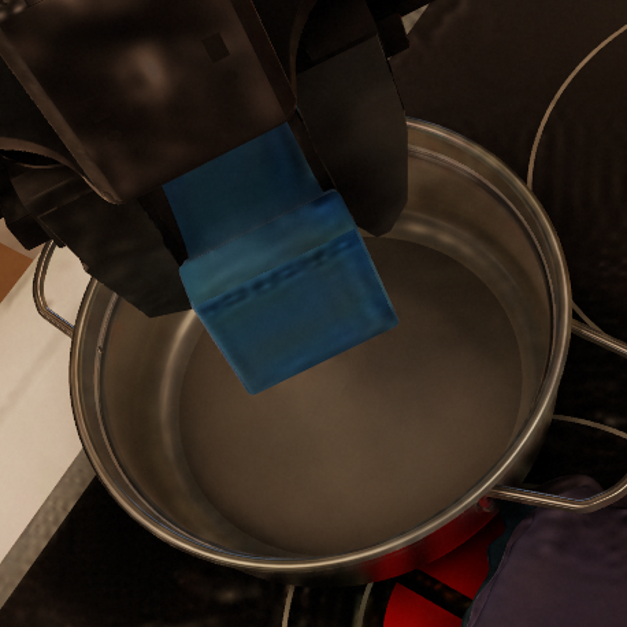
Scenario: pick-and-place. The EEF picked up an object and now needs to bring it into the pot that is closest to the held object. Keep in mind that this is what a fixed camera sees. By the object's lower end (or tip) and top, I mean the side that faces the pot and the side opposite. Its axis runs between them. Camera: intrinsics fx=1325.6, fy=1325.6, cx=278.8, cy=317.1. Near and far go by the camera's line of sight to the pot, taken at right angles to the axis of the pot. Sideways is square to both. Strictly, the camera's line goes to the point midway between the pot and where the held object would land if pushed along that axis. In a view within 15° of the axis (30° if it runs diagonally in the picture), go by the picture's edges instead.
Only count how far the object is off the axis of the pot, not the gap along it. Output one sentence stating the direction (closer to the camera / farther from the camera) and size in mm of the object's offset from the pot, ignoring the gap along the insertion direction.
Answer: The object is 10 mm farther from the camera.
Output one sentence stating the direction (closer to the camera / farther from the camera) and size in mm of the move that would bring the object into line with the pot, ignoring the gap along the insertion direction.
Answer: Move it 10 mm closer to the camera.
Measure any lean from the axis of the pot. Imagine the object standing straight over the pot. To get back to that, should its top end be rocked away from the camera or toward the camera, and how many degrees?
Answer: Toward the camera, 6 degrees.
